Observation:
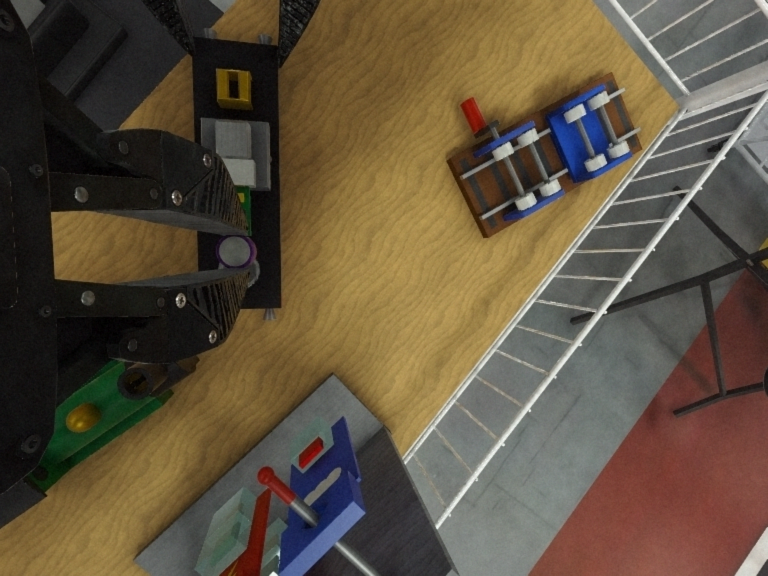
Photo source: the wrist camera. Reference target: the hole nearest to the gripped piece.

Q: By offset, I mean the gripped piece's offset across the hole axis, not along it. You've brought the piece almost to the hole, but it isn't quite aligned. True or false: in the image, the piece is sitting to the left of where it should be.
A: False
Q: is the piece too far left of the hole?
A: no
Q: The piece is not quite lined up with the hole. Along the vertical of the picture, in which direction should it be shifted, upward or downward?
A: Downward
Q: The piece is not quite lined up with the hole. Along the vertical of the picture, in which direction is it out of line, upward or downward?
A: Upward
